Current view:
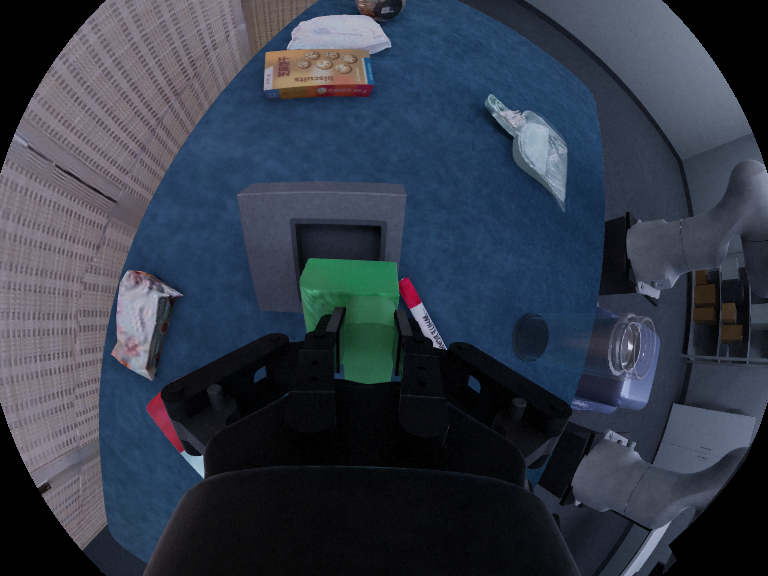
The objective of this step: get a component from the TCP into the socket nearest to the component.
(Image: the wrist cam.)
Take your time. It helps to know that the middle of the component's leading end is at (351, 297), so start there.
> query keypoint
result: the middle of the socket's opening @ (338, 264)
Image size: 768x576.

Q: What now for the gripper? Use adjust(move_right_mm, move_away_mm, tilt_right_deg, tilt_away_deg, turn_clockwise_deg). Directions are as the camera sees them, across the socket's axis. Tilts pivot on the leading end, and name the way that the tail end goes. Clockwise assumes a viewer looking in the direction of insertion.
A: adjust(-13.9, -12.2, 1, 0, 0)
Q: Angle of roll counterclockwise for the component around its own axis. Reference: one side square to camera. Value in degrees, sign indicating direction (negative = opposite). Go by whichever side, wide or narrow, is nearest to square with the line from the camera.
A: 6
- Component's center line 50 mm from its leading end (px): (345, 348)
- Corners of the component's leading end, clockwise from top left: (307, 257), (396, 261), (389, 330), (315, 327)
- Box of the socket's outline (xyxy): [294, 223, 381, 301]
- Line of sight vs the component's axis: 38°
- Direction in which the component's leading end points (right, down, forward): [-0.01, -0.58, 0.81]
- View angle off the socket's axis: 31°
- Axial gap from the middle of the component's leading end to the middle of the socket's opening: 2.2 cm
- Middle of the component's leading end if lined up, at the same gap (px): (334, 280)
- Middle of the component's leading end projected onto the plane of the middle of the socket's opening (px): (353, 280)
